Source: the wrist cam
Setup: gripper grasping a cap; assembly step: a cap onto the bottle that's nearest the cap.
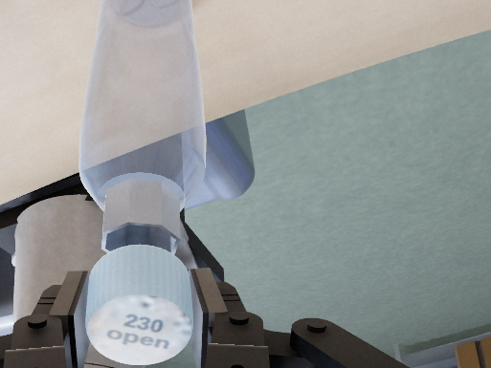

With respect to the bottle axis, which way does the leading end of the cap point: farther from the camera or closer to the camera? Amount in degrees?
Farther, 22°

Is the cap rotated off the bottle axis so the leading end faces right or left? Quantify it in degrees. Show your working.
Leading end at (139, 283)
20 mm back along its center line: (139, 327)
If it were straight, that would be at (137, 340)
The difference has a component of 1.1 px right
At about 3.24 px/mm, that's 1.1 / 3.24 = 0.3 mm
Its rear end leans asin(0.3 / 20) = 1° that way, so its leading end points left
=> Left, 1°
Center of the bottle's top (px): (140, 244)
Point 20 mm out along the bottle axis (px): (138, 296)
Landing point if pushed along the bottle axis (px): (140, 244)
